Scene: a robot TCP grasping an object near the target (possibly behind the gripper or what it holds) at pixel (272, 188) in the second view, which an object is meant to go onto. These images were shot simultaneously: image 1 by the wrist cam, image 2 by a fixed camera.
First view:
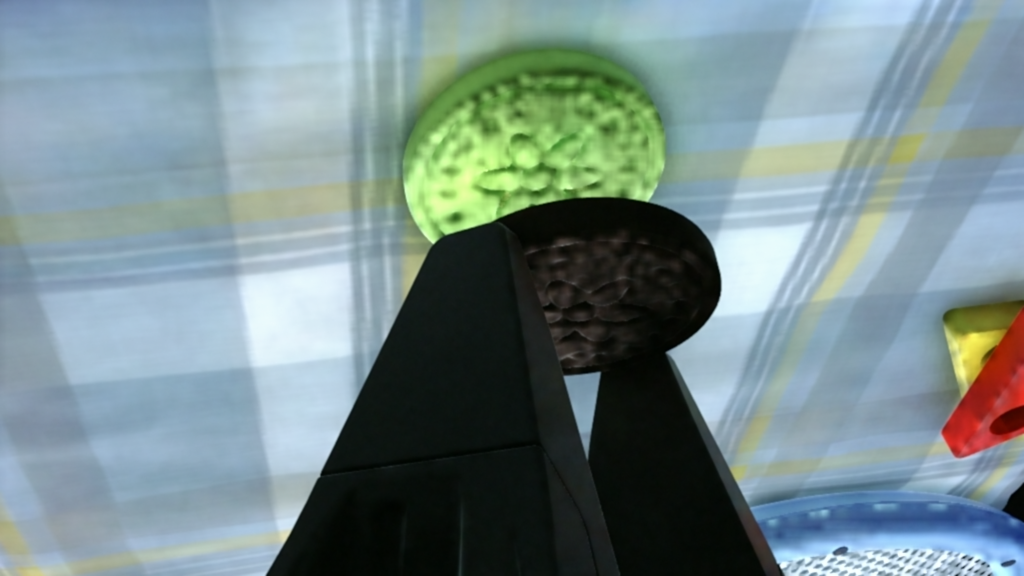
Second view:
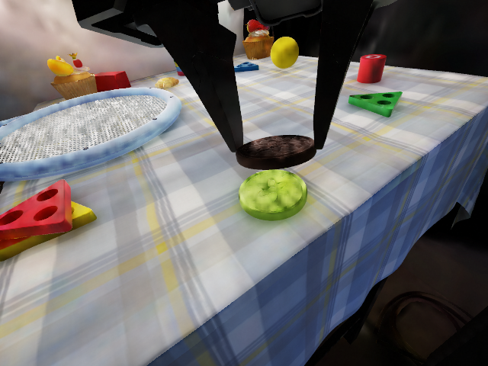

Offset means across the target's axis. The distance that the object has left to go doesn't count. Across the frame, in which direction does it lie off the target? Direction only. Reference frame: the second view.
right

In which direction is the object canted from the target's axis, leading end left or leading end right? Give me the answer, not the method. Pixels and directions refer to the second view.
right

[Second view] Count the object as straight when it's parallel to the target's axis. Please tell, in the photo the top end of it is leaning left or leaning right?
left

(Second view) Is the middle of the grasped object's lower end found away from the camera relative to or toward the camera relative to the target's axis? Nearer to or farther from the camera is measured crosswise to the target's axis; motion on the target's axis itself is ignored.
toward

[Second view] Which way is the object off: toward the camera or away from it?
Toward the camera, 3 mm.

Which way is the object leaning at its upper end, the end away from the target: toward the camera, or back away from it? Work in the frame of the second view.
Back away from it
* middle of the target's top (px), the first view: [539, 180]
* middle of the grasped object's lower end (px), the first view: [576, 278]
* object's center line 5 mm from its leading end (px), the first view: [581, 308]
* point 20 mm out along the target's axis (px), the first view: [567, 267]
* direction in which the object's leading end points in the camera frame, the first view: [-0.12, -0.86, 0.49]
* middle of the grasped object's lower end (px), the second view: [275, 156]
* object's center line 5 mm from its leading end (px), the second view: [274, 147]
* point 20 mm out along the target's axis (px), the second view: [270, 162]
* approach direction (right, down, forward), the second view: [0.11, 0.78, 0.61]
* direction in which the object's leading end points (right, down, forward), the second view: [0.17, 0.89, 0.43]
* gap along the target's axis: 26 mm
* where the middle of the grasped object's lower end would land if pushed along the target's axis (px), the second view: [276, 191]
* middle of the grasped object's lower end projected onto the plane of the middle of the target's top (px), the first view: [538, 163]

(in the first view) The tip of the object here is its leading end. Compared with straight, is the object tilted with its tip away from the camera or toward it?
It's tilted with its tip toward the camera.

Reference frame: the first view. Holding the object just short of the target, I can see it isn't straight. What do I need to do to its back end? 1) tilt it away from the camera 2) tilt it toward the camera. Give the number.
2
